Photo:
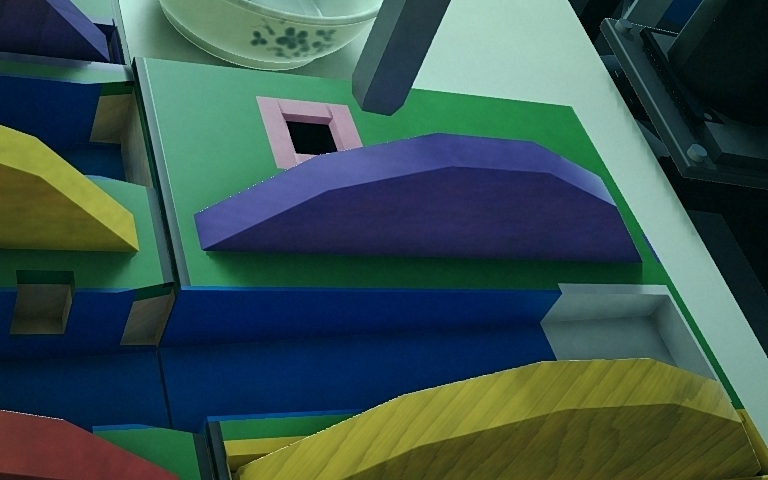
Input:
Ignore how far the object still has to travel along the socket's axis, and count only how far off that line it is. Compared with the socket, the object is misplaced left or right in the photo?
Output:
Right
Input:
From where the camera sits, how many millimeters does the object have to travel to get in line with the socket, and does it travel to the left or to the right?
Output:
9.1 mm, to the left
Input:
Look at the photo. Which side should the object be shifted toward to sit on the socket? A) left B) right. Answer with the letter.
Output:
A
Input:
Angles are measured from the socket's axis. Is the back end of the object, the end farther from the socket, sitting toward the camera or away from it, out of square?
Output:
Away from it
